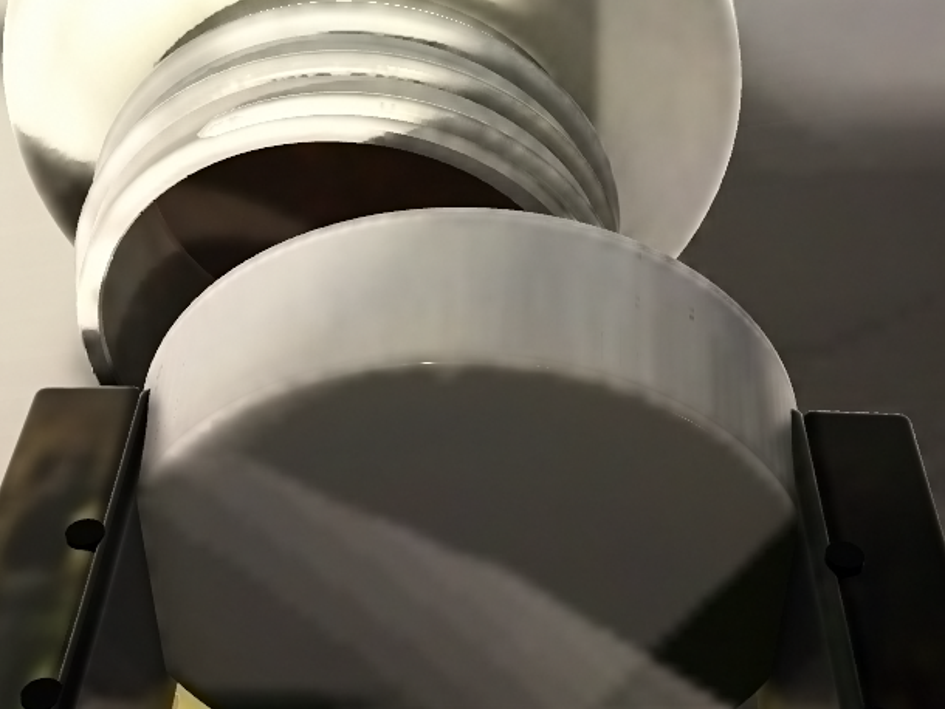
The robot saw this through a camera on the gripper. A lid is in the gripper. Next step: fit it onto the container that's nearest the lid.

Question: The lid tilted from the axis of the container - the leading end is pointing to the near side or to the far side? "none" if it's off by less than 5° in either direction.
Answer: none
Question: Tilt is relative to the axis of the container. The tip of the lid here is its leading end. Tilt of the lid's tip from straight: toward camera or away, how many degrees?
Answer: Toward, 4°
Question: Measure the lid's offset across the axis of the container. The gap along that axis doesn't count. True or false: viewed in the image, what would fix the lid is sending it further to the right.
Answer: False
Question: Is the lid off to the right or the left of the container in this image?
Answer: The right
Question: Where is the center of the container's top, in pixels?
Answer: (341, 335)
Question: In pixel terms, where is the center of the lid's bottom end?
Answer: (468, 444)
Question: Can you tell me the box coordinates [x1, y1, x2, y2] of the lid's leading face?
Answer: [142, 203, 795, 637]
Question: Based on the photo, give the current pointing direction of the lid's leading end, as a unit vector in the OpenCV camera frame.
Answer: [0.03, -0.64, 0.77]
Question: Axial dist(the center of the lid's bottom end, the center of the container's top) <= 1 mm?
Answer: no
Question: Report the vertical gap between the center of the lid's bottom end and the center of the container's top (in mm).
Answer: 9 mm
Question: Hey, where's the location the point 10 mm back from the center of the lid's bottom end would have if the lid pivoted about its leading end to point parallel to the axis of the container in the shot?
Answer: (463, 572)
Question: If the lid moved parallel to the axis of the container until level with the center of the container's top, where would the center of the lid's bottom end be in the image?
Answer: (472, 340)
